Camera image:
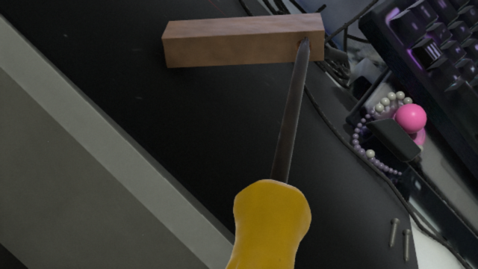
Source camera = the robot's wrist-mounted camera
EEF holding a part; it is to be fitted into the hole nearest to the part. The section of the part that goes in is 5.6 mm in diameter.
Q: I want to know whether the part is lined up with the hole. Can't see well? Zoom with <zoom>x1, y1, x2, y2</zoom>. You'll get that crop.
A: <zoom>260, 0, 360, 100</zoom>
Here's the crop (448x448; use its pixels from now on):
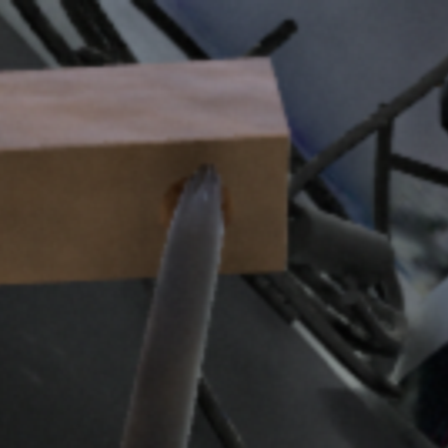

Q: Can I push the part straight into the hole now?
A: No. Swing the part's back end 10.3 degrees right and 3.7 degrees toward the camera, pivoting on its leading end. Move the part 2.1 mm left and 4.9 mm away from the camera. Then guide it straight in.
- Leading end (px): (208,168)
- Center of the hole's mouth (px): (196,209)
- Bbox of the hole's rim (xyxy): [159, 175, 233, 243]
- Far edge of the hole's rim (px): (202,242)
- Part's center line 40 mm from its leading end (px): (169,364)
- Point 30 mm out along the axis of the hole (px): (216,330)
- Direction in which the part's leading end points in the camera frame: [0.20, -0.64, 0.74]

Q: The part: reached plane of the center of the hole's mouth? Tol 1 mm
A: Yes
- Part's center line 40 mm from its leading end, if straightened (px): (238,331)
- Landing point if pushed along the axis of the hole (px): (208,166)
